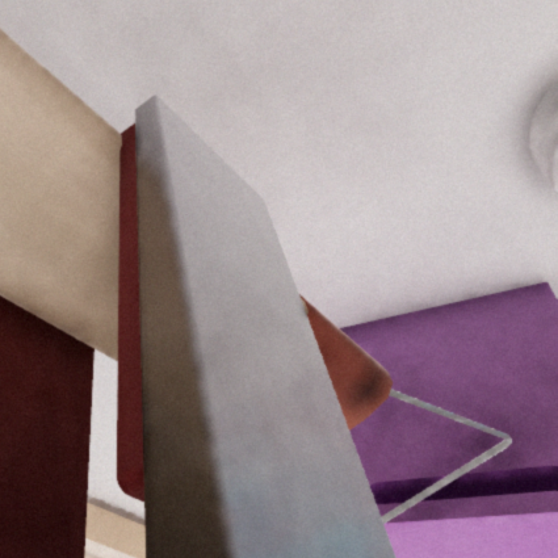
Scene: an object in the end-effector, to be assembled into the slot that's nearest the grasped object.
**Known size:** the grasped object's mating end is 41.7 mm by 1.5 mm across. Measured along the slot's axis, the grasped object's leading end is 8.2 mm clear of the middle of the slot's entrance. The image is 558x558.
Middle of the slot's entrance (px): [461, 485]
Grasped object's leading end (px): [436, 488]
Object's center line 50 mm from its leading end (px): [331, 412]
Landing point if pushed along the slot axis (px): [447, 504]
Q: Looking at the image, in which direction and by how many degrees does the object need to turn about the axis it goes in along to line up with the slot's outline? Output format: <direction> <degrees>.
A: clockwise 20
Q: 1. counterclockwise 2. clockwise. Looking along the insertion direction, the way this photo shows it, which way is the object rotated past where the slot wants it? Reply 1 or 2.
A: 1
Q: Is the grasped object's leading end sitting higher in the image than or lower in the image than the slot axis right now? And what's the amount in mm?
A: Lower, 2.9 mm
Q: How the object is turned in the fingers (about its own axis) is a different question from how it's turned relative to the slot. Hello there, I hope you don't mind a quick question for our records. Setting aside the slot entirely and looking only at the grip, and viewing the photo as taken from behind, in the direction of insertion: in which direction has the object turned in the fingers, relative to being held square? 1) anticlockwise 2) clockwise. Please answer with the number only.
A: 1
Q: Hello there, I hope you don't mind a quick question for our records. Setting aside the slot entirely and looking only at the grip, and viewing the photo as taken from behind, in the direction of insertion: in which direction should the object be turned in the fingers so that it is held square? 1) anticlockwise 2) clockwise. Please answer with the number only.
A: 2
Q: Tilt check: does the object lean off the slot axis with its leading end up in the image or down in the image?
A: Up
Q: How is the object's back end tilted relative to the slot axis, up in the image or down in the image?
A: Down
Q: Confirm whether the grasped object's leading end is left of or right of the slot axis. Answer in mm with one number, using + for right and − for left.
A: -5.0
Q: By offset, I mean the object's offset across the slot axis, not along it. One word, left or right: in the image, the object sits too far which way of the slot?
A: left
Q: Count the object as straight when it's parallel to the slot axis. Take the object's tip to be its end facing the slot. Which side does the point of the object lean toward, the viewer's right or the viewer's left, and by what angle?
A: The viewer's right, 9°
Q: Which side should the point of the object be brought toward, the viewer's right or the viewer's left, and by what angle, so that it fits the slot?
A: The viewer's left, 9°
